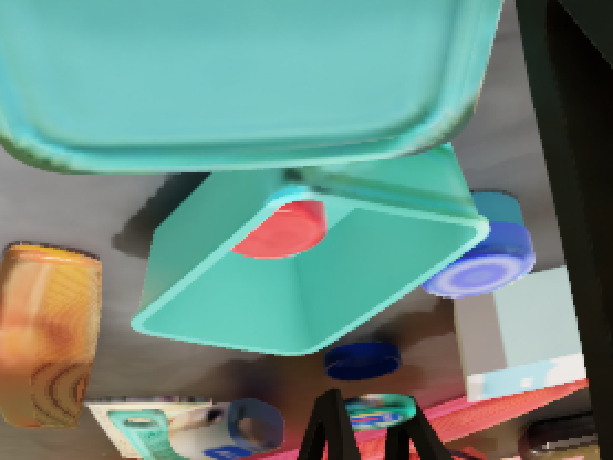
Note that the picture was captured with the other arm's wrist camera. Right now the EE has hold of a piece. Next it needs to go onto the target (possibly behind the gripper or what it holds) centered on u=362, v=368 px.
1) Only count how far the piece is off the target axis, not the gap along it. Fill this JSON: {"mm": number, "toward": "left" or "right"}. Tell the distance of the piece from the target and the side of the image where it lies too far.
{"mm": 2.2, "toward": "right"}

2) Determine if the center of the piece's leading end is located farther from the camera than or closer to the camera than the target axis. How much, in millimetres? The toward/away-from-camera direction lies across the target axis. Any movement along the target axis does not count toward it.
Unclear from this view: somewhere between 11.0 mm closer and 3.0 mm farther. I'd look again from closer, or from another side.

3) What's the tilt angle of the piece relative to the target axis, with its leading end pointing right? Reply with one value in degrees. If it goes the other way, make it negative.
2

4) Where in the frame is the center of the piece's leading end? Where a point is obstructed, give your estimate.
[371, 406]

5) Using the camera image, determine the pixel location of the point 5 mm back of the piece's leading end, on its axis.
[372, 416]

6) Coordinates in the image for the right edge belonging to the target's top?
[402, 363]

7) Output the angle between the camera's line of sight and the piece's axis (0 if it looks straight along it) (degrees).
73°

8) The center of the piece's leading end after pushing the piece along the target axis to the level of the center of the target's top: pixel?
[367, 365]

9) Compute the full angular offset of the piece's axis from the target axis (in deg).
2°
